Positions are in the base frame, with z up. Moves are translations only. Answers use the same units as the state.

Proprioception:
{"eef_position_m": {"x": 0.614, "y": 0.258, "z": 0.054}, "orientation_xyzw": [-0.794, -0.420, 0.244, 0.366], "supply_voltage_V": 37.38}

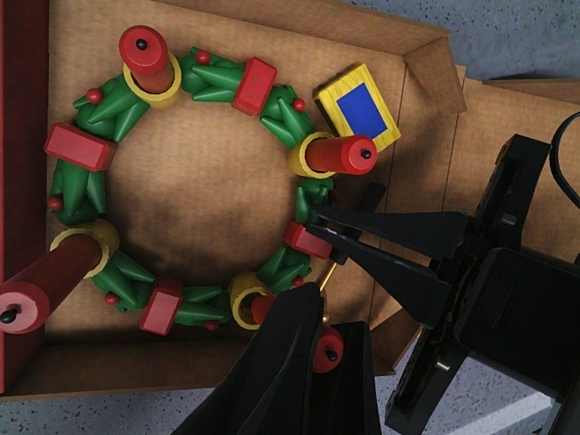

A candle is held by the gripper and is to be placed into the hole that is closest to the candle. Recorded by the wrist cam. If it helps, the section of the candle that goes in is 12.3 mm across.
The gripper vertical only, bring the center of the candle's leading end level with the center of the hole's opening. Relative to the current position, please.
{"x": 0.000, "y": 0.000, "z": -0.004}

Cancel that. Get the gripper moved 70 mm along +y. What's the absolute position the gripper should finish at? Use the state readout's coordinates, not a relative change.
{"x": 0.614, "y": 0.328, "z": 0.054}
